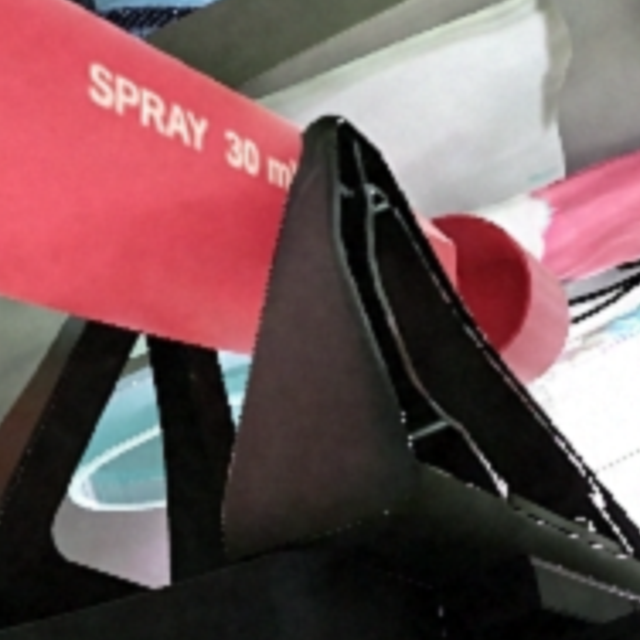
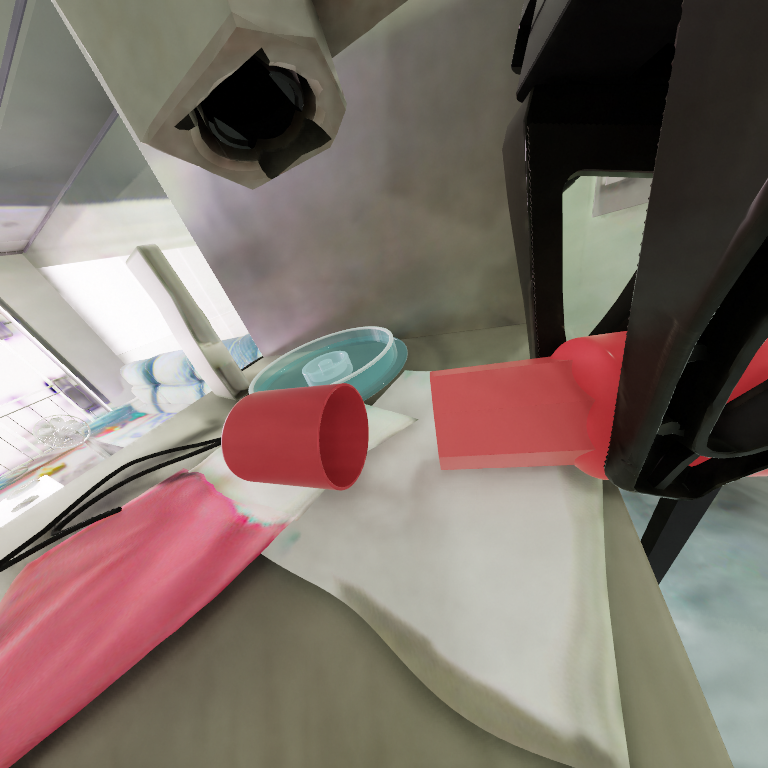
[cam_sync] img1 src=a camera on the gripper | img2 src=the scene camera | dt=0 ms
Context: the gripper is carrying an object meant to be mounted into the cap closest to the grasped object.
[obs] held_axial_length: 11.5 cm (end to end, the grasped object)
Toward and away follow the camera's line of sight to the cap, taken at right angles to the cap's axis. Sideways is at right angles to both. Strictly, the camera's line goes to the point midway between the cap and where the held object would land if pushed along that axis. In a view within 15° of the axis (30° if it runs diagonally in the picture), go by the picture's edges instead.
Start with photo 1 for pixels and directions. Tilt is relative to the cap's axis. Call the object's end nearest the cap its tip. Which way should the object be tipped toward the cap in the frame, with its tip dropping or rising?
dropping

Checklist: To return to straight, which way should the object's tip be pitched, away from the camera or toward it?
The tip should be pitched 6.1° away from the camera.

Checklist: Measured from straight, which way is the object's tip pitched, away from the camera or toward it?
The tip is pitched 6.1° toward the camera.

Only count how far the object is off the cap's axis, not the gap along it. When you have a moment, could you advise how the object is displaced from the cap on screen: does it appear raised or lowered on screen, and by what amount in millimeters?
Lowered, 4.3 mm

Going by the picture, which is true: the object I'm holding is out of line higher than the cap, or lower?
lower

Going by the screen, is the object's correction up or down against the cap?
The correction is up on the screen.
